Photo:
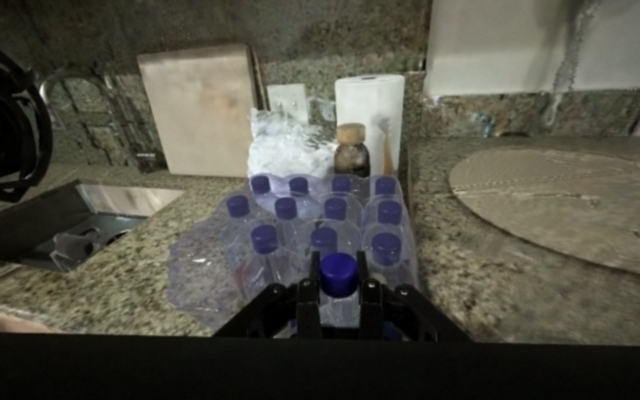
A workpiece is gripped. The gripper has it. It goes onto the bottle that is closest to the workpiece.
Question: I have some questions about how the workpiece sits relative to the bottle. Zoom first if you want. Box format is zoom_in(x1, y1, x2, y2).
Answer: zoom_in(300, 250, 400, 350)
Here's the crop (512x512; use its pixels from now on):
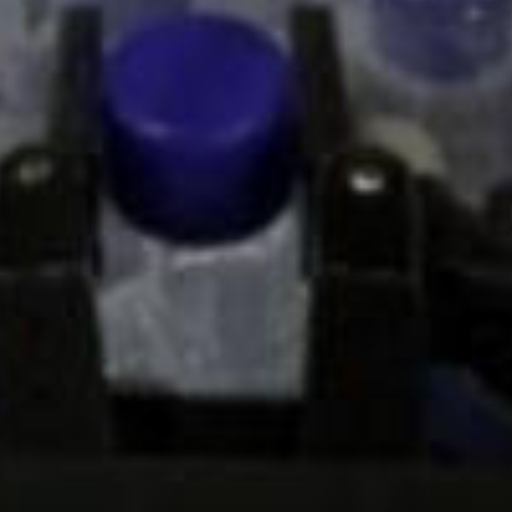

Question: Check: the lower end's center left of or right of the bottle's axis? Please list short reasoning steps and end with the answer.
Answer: Lower end at (200, 173), bottle at (221, 219)
Gap along the axis ≈ 8.1 mm
Pushed straight on, it lands at (202, 210)
Its miss has a component of 17.9 px left
Scale that way ≈ 6.58 px/mm
Offset = 17.9 / 6.58 = 2.7 mm
=> Left

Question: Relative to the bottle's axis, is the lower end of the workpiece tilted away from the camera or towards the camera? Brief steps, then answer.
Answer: If it were straight, the workpiece would be seen about 42° from end-on
It's seen about 46° from end-on
Its top leans 46 - 42 = 4° away from the camera, so its lower end points towards the camera
=> Towards

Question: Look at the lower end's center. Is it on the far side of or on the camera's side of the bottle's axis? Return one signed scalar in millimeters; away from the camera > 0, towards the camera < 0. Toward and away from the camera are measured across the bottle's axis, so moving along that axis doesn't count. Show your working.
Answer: Lower end at (200, 173), bottle at (221, 219)
Gap along the axis ≈ 8.1 mm
Pushed straight on, it lands at (202, 210)
Its miss has a component of 9.9 px away from the camera
Scale that way ≈ 5.31 px/mm
Offset = 9.9 / 5.31 = 1.9 mm
=> +1.9
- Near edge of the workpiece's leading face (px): (204, 249)
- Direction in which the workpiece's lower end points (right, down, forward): [0.08, 0.90, 0.44]
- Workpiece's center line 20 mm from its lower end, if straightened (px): (194, 74)
